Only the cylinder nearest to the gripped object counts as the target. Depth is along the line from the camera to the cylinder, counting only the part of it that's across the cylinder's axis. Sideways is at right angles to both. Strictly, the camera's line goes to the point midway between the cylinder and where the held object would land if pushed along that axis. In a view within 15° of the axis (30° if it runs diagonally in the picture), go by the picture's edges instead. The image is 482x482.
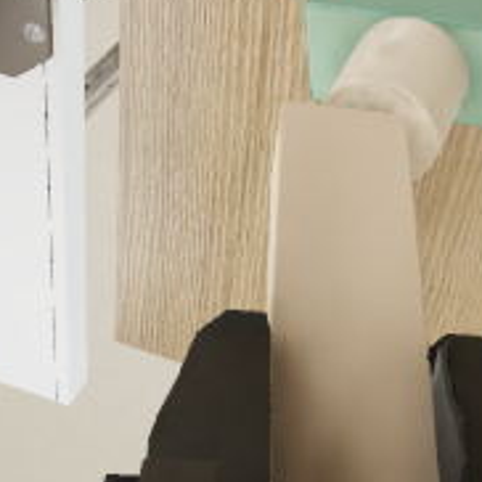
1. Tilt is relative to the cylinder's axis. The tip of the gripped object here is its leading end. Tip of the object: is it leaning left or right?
Left.

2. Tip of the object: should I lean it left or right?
Right.

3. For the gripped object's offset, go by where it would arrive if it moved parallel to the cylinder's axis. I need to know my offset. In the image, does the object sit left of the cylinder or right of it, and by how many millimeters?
Left of it, 7.1 mm

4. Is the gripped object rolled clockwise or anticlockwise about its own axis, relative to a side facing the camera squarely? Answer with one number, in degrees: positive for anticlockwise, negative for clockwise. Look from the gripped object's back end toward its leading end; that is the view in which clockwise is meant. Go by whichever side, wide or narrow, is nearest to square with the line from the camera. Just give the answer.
-11

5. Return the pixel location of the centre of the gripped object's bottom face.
(338, 141)

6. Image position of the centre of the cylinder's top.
(377, 135)

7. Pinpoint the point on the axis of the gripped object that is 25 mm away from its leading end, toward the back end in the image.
(341, 212)

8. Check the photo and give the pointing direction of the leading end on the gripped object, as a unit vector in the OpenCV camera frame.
[-0.10, -0.57, 0.81]

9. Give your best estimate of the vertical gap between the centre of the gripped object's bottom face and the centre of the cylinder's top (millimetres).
8.3

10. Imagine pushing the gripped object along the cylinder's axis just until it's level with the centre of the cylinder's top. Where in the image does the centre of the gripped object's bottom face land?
(350, 121)

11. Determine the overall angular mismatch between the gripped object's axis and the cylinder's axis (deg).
20
